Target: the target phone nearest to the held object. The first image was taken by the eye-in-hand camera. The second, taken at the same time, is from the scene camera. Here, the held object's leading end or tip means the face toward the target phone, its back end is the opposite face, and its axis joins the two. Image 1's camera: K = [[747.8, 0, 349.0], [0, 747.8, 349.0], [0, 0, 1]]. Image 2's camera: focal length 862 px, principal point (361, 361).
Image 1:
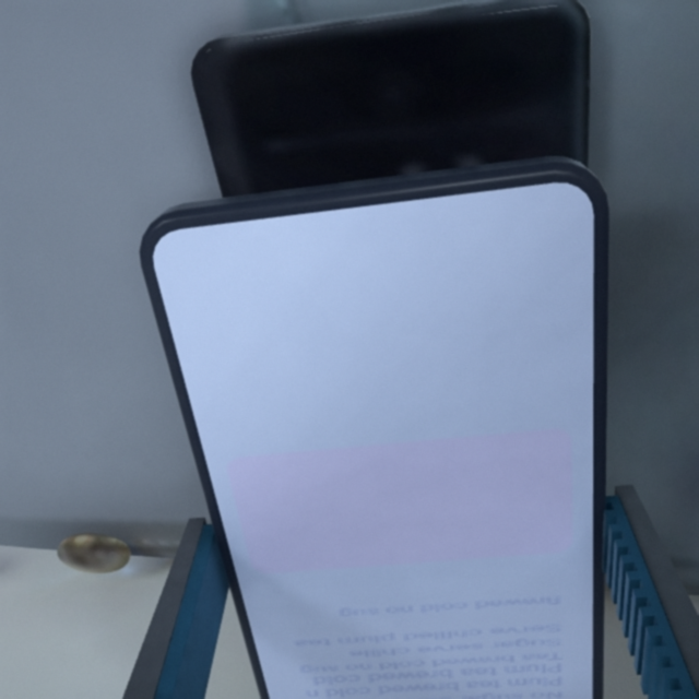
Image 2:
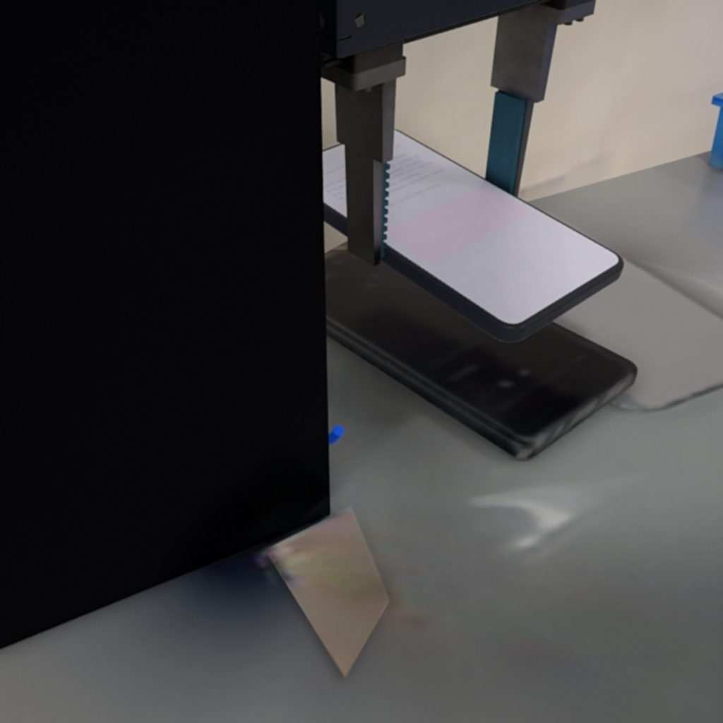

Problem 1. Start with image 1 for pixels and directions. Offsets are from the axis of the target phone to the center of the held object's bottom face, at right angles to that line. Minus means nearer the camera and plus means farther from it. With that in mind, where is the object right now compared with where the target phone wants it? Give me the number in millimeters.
+8 mm
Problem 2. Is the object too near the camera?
No
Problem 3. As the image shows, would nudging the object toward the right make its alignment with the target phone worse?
No
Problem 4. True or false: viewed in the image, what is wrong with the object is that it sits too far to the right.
False
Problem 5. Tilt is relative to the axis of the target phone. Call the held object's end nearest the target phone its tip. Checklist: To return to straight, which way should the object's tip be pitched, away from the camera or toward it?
The tip should be pitched 6° toward the camera.
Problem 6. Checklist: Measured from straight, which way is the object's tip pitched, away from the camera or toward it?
The tip is pitched 6° away from the camera.
